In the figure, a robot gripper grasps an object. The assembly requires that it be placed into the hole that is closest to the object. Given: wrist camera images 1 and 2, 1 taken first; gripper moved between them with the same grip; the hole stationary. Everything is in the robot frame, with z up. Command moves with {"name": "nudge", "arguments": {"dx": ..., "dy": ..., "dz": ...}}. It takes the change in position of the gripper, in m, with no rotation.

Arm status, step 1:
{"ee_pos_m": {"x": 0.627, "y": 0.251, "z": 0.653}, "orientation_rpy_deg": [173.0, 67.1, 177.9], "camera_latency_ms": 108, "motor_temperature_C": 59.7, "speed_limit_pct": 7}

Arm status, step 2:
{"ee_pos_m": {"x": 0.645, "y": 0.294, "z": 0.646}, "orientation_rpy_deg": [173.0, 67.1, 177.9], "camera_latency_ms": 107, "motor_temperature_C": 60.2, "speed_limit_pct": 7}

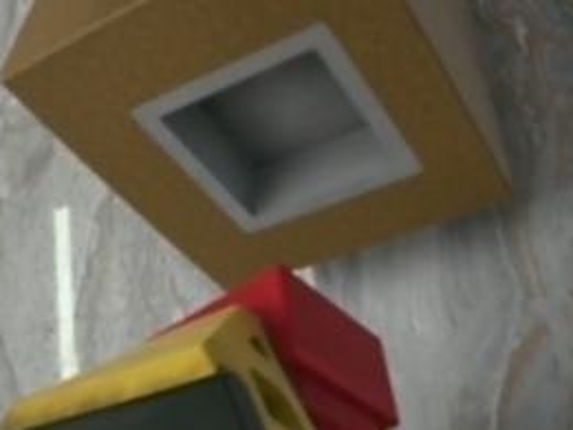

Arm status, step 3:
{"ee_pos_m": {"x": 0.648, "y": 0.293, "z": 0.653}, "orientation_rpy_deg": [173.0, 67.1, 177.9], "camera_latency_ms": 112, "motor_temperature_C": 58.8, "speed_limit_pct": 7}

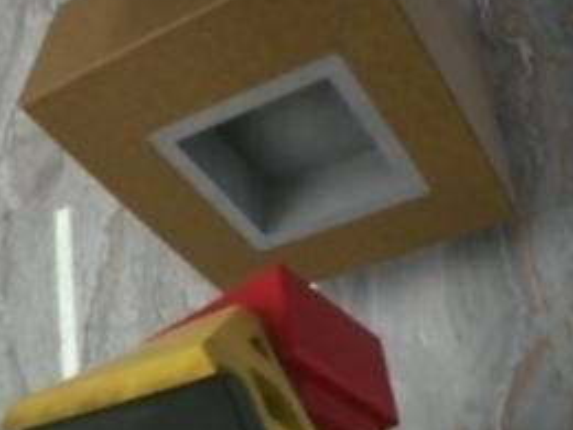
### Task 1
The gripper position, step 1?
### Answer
{"x": 0.627, "y": 0.251, "z": 0.653}
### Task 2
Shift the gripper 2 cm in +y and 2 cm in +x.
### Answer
{"name": "nudge", "arguments": {"dx": 0.020, "dy": 0.020, "dz": 0.000}}
